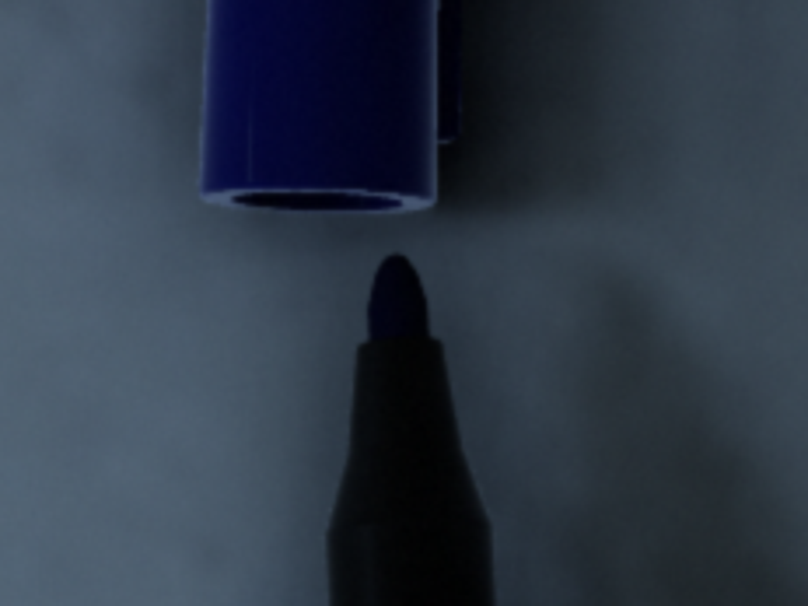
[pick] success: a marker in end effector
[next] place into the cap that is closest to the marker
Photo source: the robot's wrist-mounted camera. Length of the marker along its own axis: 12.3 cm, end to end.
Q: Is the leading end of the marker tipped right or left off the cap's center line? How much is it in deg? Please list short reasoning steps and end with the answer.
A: Leading end at (394, 253)
20 mm back along its center line: (407, 517)
If it were straight, that would be at (385, 519)
The difference has a component of 21.0 px right
At about 12.98 px/mm, that's 21.0 / 12.98 = 1.6 mm
Its rear end leans asin(1.6 / 20) = 5° that way, so its leading end points left
Final answer: left, 5°

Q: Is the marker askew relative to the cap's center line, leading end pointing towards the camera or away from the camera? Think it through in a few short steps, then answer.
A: If it were straight, the marker would be seen about 85° from end-on
It's seen about 76° from end-on
Its rear end leans 85 - 76 = 9° towards the camera, so its leading end points away from the camera
Final answer: away
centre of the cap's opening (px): (317, 201)
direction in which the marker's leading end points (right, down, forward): [-0.05, -1.00, -0.02]
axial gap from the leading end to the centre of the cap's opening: 4.2 mm
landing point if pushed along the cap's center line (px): (396, 195)
